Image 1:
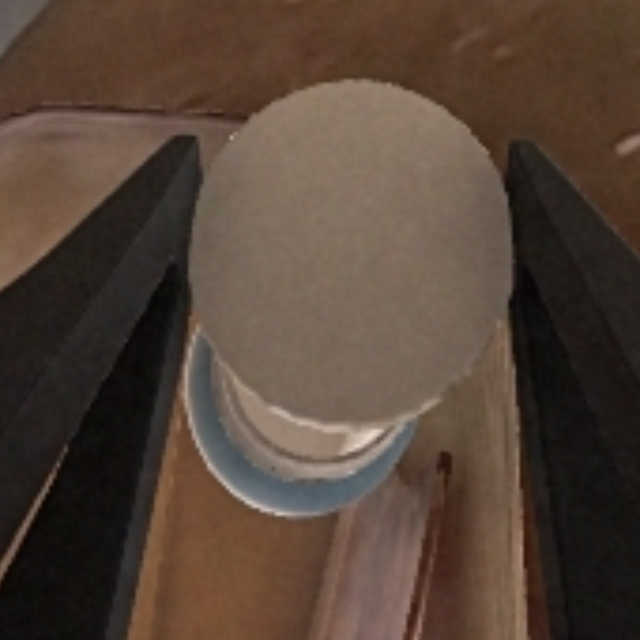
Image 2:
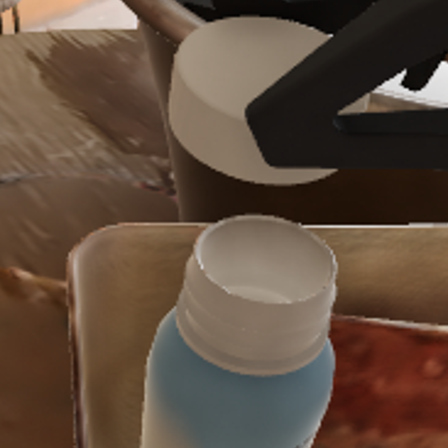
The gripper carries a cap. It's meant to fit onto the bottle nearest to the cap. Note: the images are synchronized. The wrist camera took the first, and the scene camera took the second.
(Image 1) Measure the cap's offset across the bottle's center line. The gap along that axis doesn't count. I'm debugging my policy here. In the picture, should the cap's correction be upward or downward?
Downward
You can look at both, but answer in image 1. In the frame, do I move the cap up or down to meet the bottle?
down
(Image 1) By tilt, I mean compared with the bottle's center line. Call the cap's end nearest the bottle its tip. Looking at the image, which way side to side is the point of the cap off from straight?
Right
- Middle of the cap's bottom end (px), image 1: [353, 257]
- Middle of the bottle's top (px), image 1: [325, 346]
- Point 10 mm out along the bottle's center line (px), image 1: [331, 338]
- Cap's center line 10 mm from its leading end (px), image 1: [352, 239]
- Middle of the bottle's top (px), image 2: [266, 256]
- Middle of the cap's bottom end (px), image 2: [263, 120]
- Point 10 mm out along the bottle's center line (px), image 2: [273, 222]
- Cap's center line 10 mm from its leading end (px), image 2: [270, 82]
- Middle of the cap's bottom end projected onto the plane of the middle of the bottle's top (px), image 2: [238, 257]
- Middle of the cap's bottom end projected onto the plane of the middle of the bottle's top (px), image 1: [326, 303]
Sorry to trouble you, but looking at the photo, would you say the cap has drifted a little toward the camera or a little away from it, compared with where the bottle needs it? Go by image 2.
toward
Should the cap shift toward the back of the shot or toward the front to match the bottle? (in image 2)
Toward the back
